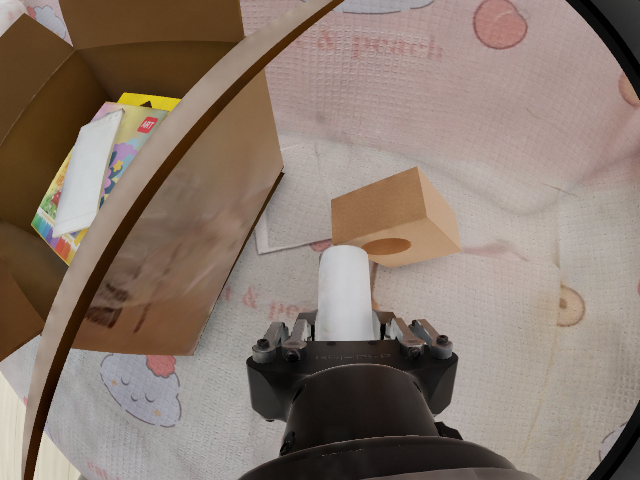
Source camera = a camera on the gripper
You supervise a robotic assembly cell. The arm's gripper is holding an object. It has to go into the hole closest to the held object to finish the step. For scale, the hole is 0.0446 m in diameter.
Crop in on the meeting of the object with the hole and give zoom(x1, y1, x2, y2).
zoom(210, 200, 470, 460)
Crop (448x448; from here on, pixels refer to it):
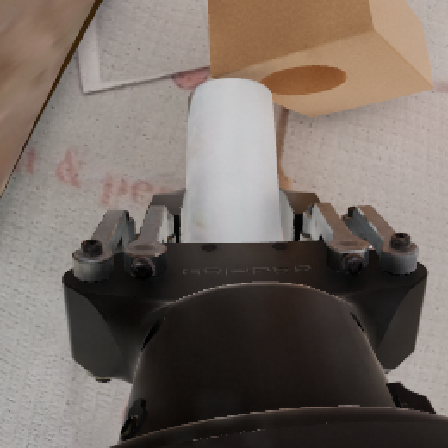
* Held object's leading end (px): (230, 99)
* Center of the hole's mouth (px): (303, 81)
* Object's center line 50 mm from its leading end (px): (232, 196)
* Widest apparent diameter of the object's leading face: 84 px
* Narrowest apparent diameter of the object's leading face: 41 px
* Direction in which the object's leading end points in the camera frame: [0.01, -0.84, 0.54]
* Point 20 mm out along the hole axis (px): (307, 120)
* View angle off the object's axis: 61°
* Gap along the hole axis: 0.0076 m
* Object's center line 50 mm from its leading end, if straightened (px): (233, 200)
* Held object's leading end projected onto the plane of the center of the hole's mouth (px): (229, 85)
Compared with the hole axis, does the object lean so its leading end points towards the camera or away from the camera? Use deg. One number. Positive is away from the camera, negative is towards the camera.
12
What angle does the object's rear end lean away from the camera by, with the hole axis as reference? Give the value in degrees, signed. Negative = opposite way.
-12
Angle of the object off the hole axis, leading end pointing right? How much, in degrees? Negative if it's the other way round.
0
